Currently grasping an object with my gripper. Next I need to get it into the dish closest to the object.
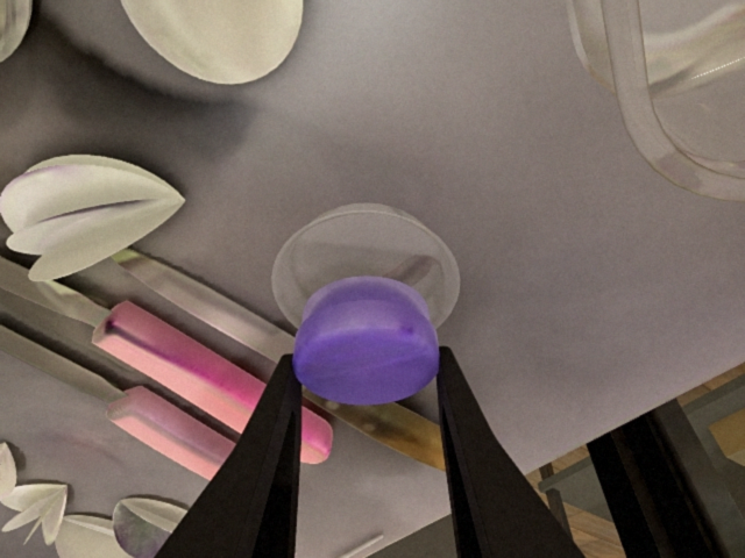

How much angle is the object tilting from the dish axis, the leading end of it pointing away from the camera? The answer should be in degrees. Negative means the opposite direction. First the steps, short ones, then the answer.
Leading end at (365, 318)
10 mm back along its center line: (366, 345)
If it were straight, that would be at (365, 343)
The difference has a component of 2.7 px away from the camera
At about 2.36 px/mm, that's 2.7 / 2.36 = 1.1 mm
Its rear end leans asin(1.1 / 10) = 6° that way, so its leading end points towards the camera
Answer: -6
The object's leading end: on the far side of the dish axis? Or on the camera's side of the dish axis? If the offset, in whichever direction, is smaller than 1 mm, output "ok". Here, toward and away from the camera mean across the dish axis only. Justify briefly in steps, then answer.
Leading end at (365, 318), dish at (365, 289)
Gap along the axis ≈ 13.2 mm
Pushed straight in, it lands at (366, 288)
Its miss has a component of 0.6 px towards the camera
Scale that way ≈ 2.33 px/mm
Offset = 0.6 / 2.33 = 0.3 mm
Answer: ok
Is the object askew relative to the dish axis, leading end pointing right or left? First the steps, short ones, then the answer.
Leading end at (365, 318)
10 mm back along its center line: (366, 345)
If it were straight, that would be at (365, 343)
The difference has a component of 1.2 px right
At about 3.51 px/mm, that's 1.2 / 3.51 = 0.3 mm
Its rear end leans asin(0.3 / 10) = 2° that way, so its leading end points left
Answer: Left
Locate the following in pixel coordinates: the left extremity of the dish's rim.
(277, 286)
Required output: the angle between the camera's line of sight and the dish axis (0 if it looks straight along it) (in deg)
42
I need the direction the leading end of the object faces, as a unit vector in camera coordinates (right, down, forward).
[-0.02, -0.73, 0.68]
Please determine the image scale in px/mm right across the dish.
3.1
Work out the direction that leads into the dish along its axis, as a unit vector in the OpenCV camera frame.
[0.01, -0.65, 0.76]
